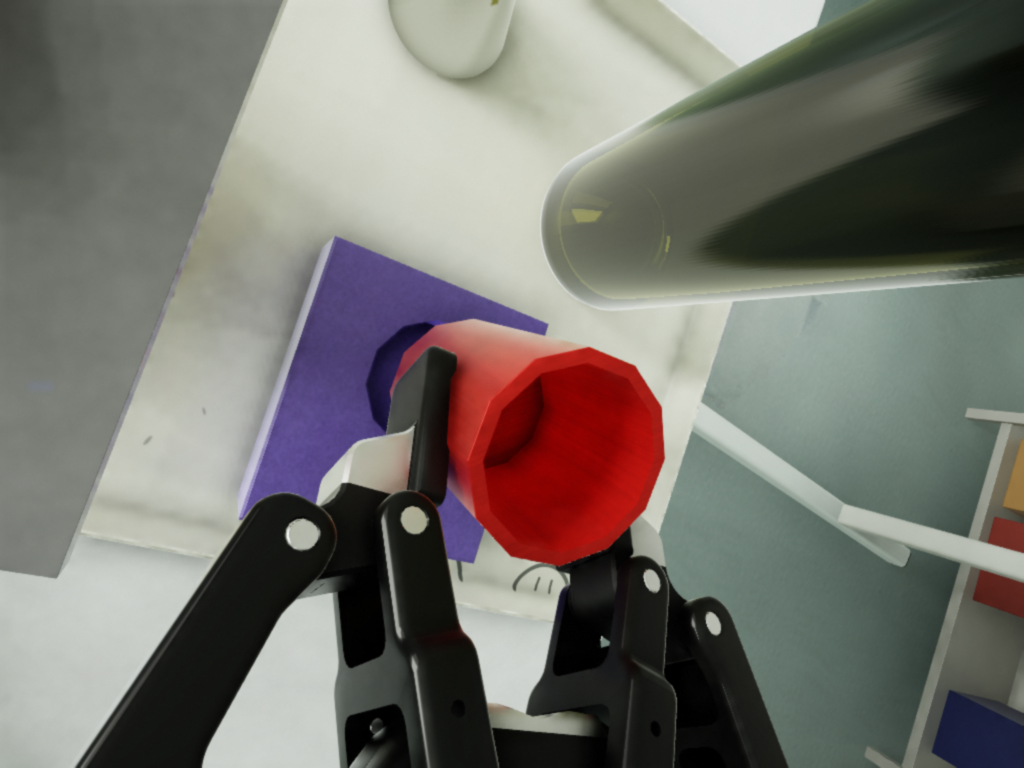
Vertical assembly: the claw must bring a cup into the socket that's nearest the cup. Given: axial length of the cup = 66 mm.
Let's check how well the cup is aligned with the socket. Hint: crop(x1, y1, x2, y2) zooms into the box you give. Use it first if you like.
crop(300, 230, 660, 590)
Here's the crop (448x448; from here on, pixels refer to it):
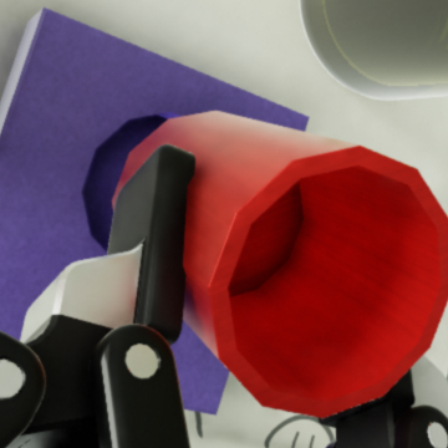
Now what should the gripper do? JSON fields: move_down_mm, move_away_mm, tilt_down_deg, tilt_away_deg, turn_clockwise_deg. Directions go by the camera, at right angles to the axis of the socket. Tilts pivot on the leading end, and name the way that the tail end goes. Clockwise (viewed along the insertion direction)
{"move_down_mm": 0.2, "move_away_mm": -0.1, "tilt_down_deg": -6, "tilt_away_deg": 0, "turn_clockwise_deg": 0}
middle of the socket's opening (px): (165, 194)
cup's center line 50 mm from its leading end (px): (297, 259)
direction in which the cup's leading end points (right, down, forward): [-0.40, -0.18, 0.90]
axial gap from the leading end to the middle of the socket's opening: 30.9 mm
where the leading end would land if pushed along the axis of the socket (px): (165, 194)
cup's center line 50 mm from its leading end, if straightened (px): (304, 229)
